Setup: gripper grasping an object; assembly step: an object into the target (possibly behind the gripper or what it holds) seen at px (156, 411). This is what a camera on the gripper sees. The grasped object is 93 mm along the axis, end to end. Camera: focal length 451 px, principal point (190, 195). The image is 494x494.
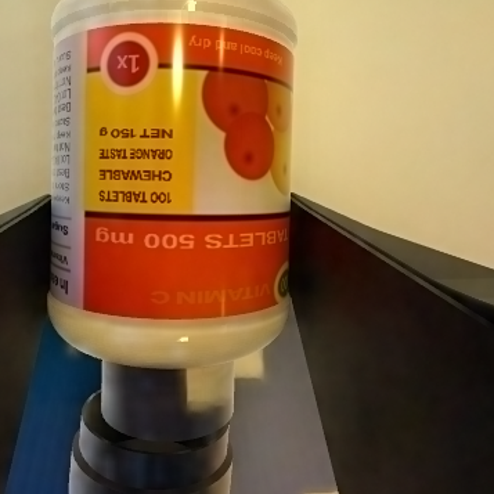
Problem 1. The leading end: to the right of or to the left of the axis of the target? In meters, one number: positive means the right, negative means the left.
0.003
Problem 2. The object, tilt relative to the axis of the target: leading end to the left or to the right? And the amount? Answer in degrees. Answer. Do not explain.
right, 4 deg
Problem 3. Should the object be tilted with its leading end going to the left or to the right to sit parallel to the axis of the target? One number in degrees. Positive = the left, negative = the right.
4
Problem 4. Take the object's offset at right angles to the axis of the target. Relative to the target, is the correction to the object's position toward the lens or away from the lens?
Away from the lens
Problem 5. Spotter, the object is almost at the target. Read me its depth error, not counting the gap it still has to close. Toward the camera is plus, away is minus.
+2 mm
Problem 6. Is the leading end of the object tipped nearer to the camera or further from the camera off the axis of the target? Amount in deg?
further, 1 deg
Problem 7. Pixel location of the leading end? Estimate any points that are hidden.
(167, 404)
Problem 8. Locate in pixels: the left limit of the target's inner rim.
(86, 405)
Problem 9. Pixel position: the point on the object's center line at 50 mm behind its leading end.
(172, 199)
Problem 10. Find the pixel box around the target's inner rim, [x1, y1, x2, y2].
[85, 380, 226, 452]
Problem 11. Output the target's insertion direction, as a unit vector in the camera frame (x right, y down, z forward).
[-0.09, 1.00, 0.02]
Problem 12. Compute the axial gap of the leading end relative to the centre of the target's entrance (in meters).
0.003 m
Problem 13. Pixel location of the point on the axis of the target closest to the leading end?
(157, 399)
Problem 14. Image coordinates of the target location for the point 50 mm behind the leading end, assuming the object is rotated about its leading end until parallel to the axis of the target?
(186, 200)
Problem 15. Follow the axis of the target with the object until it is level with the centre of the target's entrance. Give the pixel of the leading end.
(166, 416)
